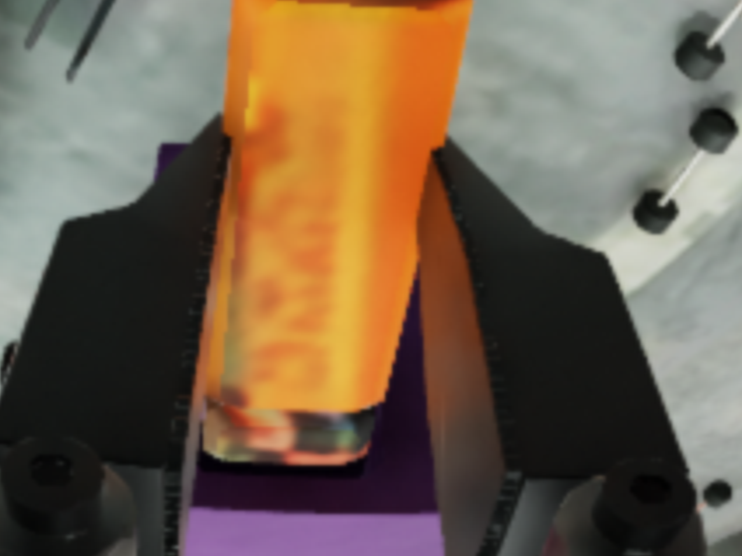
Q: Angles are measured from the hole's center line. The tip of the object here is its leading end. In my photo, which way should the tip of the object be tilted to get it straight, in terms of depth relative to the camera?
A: Away from the camera
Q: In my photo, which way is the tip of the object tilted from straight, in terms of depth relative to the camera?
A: Toward the camera
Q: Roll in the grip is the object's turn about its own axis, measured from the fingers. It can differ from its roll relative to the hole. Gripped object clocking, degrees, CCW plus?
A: +4°
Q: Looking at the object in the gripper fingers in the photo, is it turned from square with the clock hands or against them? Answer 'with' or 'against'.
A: against
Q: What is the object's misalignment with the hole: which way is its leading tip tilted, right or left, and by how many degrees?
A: Left, 2 degrees
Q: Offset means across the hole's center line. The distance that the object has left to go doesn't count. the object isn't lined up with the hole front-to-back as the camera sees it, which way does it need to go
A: back, away from the camera
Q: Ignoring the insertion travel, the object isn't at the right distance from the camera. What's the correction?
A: Move it farther from the camera.
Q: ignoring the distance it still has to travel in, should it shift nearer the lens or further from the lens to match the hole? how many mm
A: further from the lens, 2 mm
